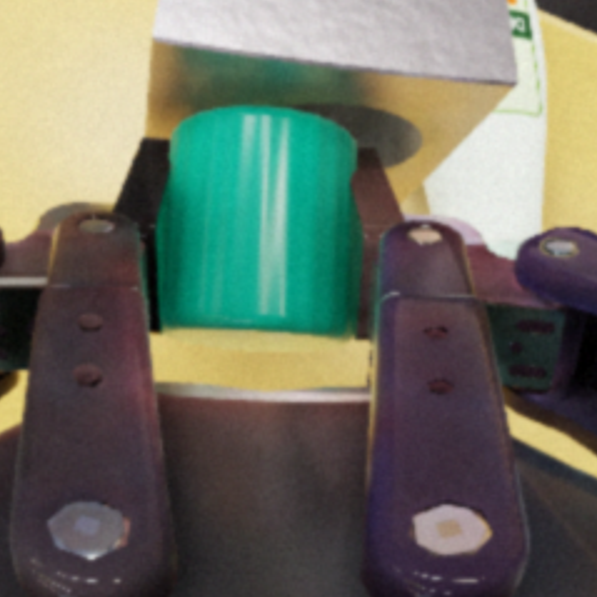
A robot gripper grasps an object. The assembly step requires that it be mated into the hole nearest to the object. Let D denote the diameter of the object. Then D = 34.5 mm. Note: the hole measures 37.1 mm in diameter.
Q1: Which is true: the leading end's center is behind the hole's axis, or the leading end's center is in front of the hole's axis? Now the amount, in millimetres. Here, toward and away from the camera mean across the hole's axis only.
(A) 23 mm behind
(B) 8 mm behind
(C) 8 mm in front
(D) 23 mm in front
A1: C

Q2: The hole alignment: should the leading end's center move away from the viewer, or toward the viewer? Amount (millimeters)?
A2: 8 mm away
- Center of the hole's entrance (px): (328, 143)
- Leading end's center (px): (264, 140)
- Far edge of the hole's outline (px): (323, 175)
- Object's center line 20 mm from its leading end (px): (258, 242)
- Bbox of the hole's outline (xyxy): [233, 103, 423, 175]
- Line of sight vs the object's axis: 67°
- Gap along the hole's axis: 3 mm
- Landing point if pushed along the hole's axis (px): (265, 125)
